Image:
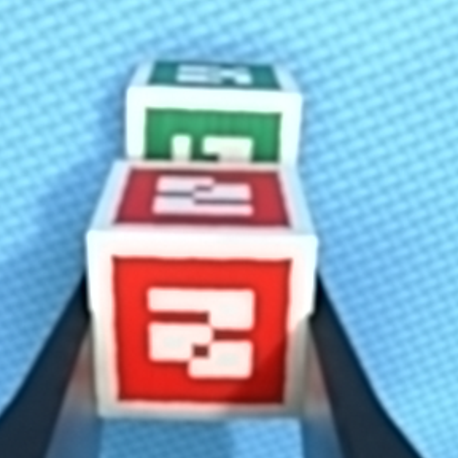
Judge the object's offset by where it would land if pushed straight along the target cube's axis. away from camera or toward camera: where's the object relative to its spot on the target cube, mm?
away from camera, 11 mm
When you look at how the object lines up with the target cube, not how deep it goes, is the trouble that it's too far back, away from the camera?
Yes
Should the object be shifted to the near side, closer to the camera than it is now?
Yes
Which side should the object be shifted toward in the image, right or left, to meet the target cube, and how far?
Right, 1 mm
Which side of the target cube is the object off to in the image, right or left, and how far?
Left, 1 mm
